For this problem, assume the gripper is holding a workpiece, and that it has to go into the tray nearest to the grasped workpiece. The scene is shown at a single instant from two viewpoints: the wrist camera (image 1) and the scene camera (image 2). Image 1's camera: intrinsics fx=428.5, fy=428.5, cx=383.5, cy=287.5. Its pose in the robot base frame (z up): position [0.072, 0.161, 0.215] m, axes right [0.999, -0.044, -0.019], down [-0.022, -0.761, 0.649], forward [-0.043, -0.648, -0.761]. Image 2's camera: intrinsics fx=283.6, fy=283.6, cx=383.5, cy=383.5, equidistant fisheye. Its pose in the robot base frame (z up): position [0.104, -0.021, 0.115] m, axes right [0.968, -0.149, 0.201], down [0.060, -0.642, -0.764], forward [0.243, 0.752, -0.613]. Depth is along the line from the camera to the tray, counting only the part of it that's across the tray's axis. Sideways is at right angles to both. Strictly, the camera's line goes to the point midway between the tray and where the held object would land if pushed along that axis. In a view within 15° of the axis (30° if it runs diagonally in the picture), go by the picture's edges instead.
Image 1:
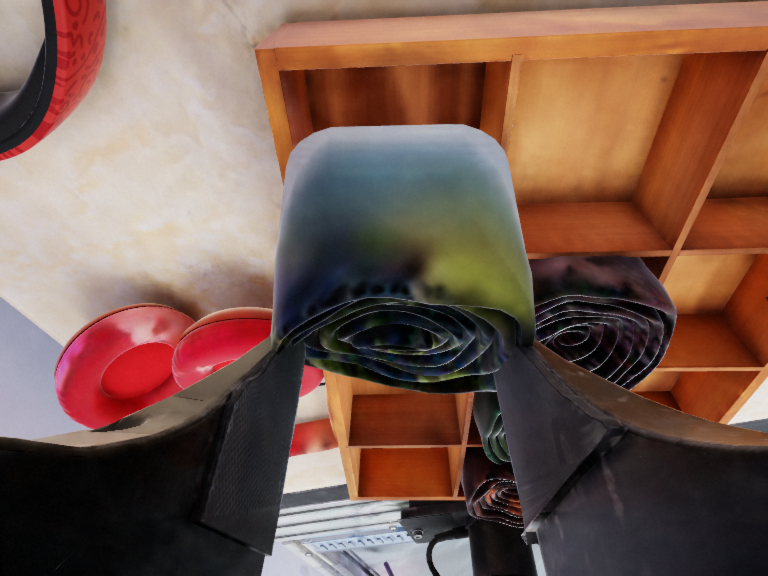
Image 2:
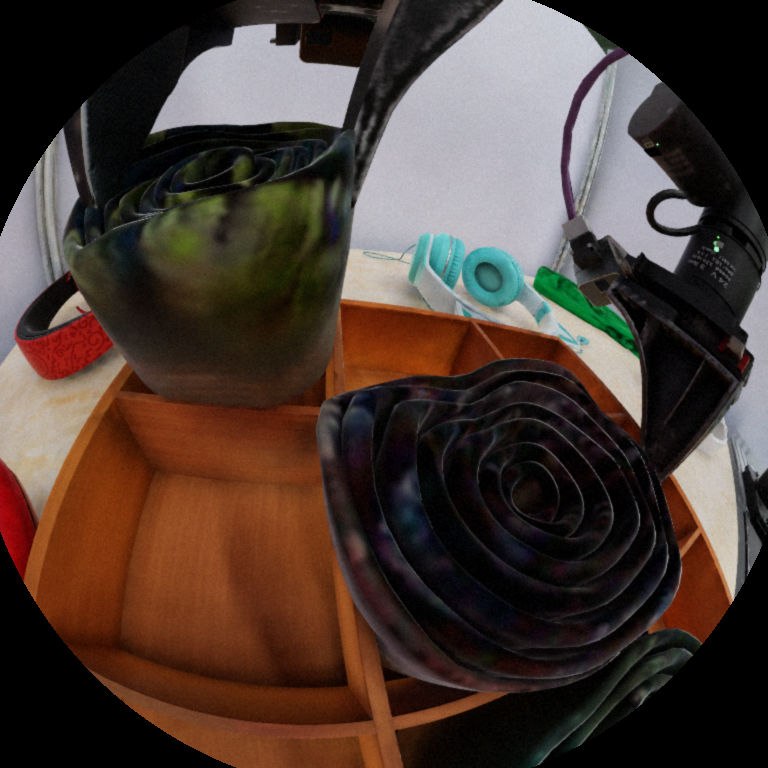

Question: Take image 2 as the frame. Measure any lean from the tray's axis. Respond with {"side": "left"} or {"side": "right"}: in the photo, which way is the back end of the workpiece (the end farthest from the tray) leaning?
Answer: {"side": "left"}
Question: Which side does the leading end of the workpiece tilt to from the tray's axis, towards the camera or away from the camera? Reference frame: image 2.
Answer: away
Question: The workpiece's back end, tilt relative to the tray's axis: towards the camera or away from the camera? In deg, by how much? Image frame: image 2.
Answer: towards, 20 degrees
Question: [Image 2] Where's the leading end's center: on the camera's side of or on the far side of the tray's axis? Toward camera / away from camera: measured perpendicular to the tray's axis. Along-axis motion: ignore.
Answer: camera's side
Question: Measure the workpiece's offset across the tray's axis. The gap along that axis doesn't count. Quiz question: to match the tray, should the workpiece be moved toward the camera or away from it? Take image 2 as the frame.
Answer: Away from it
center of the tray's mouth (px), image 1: (396, 175)
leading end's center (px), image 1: (396, 206)
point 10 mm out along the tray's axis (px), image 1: (396, 187)
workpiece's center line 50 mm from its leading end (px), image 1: (396, 323)
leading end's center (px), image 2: (235, 310)
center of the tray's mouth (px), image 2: (242, 334)
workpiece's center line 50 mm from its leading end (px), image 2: (214, 188)
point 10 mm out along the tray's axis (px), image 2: (240, 313)
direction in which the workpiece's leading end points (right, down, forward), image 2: [-0.23, 0.49, 0.84]
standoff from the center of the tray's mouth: 14.2 mm
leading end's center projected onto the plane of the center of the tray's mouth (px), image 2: (237, 341)
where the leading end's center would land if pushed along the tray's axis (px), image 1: (396, 188)
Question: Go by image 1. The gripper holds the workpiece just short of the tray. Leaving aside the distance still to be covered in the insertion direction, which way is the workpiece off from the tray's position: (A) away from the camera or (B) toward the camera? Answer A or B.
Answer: A
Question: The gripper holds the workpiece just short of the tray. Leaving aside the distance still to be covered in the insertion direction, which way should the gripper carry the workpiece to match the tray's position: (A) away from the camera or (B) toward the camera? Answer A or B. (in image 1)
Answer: B
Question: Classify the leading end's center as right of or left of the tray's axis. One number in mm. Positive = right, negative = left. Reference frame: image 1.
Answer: -0.3
